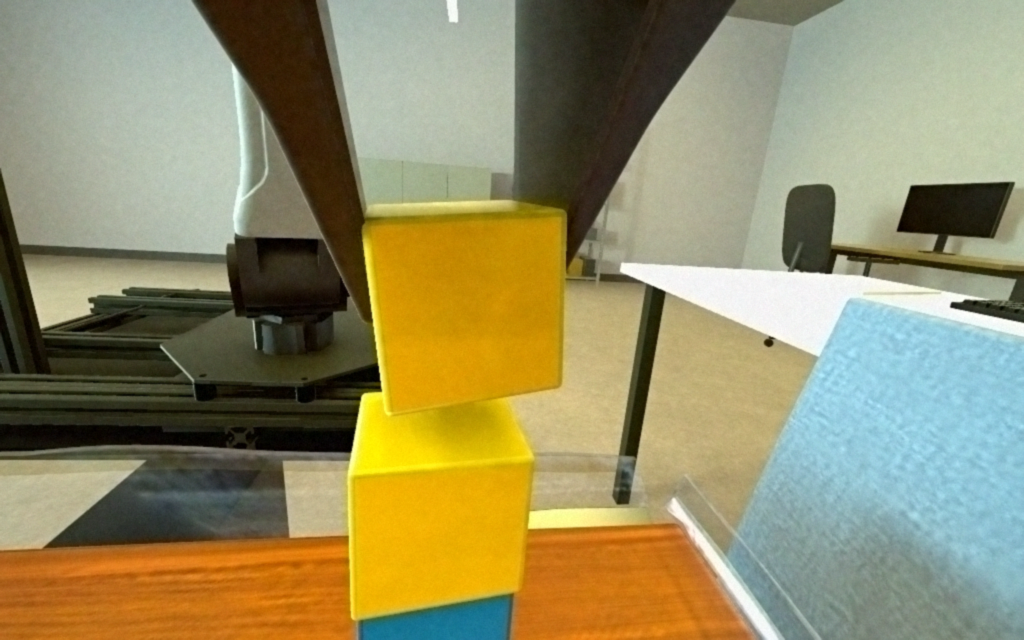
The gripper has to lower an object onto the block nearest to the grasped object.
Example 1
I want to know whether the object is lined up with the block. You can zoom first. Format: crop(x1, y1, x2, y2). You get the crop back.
crop(180, 130, 600, 550)
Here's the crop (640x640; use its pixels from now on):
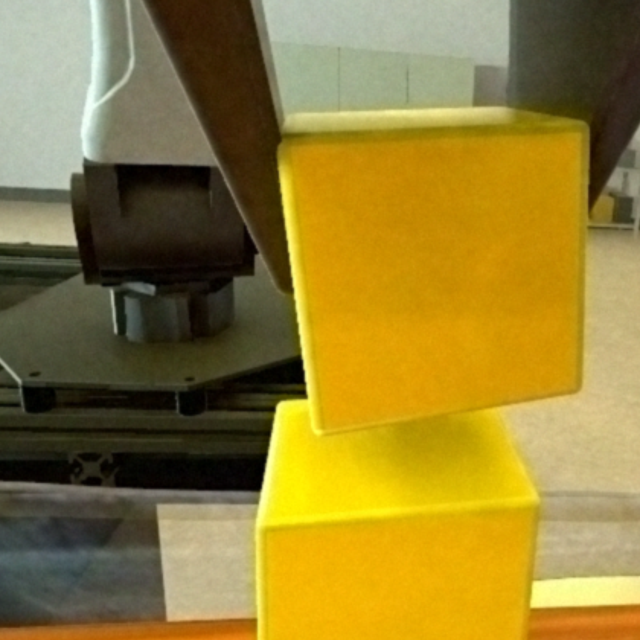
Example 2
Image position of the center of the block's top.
(396,442)
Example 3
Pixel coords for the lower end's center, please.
(432,358)
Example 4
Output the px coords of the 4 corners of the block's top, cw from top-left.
(276,397), (489,388), (548,500), (248,528)
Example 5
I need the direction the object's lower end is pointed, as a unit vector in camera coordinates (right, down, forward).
[0.02, 0.94, 0.33]
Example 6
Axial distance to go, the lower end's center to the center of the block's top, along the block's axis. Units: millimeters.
10.6 mm
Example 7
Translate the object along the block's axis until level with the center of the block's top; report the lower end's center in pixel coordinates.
(429,434)
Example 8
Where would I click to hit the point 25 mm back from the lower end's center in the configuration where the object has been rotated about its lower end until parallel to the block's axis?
(441,155)
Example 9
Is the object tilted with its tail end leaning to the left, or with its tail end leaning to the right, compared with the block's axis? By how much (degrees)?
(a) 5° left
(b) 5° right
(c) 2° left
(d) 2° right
a
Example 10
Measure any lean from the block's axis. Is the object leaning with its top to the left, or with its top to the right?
Top to the left
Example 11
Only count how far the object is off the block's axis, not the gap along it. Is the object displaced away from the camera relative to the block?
Yes
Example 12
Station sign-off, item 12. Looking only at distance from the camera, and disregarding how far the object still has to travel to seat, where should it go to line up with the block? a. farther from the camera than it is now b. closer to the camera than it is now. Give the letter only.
b
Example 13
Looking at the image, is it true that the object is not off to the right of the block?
No
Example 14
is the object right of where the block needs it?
yes
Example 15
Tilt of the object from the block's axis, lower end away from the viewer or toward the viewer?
away
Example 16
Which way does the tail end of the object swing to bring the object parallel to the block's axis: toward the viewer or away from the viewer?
away
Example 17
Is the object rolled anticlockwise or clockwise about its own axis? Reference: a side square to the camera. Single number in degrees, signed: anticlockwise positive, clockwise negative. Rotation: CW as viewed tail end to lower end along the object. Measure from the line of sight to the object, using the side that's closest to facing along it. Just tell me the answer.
+9
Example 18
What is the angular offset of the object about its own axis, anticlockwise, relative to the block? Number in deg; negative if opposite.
+2
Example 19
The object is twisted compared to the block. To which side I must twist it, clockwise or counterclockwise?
Clockwise
